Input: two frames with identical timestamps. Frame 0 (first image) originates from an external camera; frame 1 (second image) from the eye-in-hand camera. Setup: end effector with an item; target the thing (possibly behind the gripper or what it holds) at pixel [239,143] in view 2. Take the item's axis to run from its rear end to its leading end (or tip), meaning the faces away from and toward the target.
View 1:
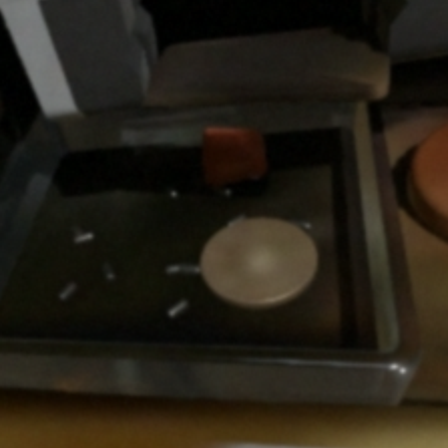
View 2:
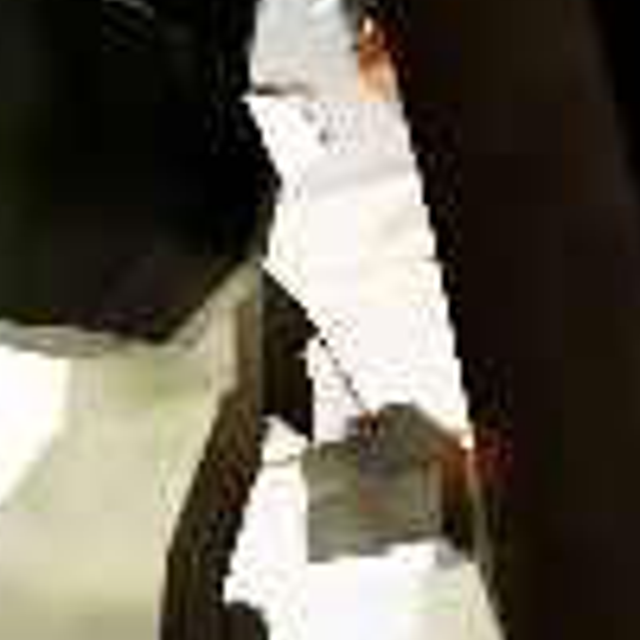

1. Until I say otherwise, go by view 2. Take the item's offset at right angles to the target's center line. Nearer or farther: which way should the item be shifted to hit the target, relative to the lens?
Nearer
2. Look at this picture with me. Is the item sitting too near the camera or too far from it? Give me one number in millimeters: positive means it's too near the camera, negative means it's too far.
-0.7 mm
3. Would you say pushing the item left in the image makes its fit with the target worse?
No
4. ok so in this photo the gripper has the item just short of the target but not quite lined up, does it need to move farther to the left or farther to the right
farther to the left
